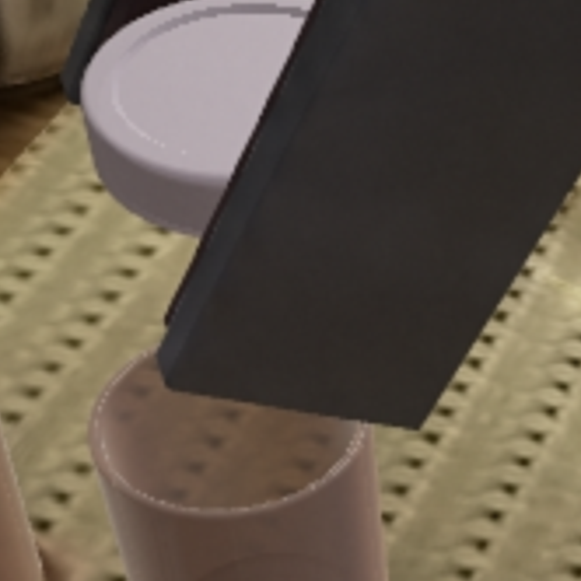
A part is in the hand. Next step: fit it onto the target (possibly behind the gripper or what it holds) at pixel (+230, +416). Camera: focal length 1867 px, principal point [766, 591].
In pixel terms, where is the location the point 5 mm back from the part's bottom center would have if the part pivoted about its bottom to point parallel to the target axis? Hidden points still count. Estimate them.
[248, 84]
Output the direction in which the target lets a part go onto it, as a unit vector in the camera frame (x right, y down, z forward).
[-0.08, 0.64, 0.76]
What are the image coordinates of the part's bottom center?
[257, 141]
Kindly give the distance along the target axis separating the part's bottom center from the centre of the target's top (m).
0.017
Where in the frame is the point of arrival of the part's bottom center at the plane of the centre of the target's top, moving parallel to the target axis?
[283, 312]
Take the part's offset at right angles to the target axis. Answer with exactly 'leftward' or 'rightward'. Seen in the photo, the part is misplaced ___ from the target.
rightward
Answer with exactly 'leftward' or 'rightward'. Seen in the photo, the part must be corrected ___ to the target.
leftward
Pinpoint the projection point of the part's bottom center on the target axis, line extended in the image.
[197, 244]
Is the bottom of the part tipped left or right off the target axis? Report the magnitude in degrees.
1 degree right
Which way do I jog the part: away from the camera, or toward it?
toward
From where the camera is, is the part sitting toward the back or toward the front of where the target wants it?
back
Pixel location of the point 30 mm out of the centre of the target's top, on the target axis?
[167, 87]
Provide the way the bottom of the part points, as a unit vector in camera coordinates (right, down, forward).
[-0.07, 0.64, 0.76]
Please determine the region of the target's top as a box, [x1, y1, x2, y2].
[87, 323, 371, 517]
